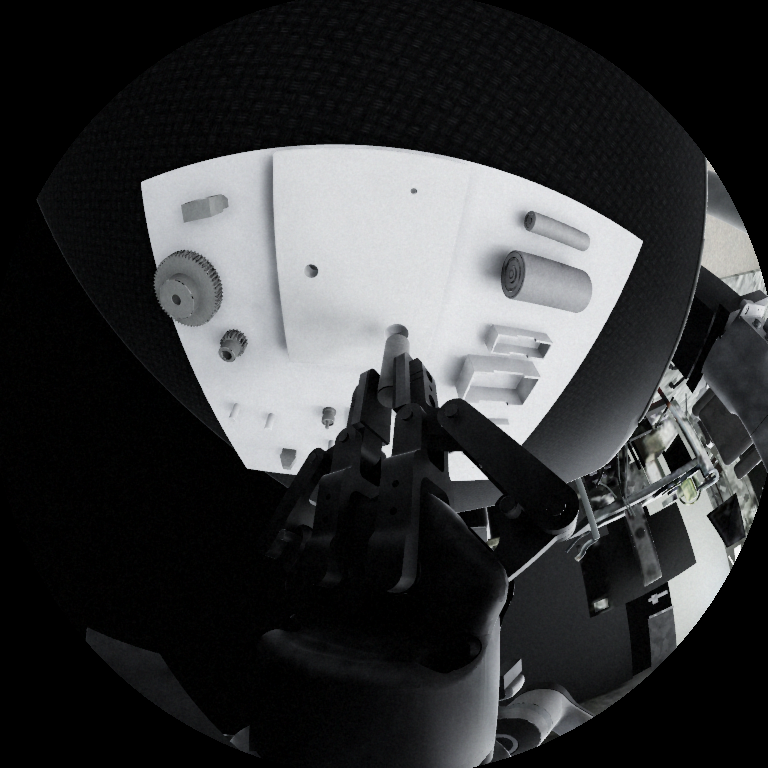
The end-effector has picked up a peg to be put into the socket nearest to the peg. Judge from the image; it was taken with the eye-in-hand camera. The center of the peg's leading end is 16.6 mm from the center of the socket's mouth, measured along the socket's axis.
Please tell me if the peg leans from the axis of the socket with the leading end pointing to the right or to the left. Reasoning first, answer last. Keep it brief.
Leading end at (397, 344)
30 mm back along its center line: (394, 373)
If it were straight, that would be at (400, 376)
The difference has a component of 5.5 px to the left
At about 1.81 px/mm, that's 5.5 / 1.81 = 3.0 mm
Its back end leans asin(3.0 / 30) = 6° that way, so its leading end points to the right
Final answer: right

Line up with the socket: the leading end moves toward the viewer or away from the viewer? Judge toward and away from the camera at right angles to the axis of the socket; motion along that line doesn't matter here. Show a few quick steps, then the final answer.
Leading end at (397, 344), socket at (396, 334)
Gap along the axis ≈ 16.6 mm
Pushed straight in, it lands at (396, 329)
Its miss has a component of 4.3 px toward the viewer
Scale that way ≈ 1.19 px/mm
Offset = 4.3 / 1.19 = 3.6 mm
Final answer: away

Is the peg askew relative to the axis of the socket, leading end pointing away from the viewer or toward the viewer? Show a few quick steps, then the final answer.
If it were straight, the peg would be seen about 37° from end-on
It's seen about 33° from end-on
Its back end leans 37 - 33 = 4° toward the viewer, so its leading end points away from the viewer
Final answer: away

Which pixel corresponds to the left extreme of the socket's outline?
(384, 335)

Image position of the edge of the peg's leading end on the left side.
(385, 344)

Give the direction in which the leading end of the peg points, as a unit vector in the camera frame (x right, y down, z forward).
[0.10, -0.66, 0.75]

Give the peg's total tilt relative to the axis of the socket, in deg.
7°
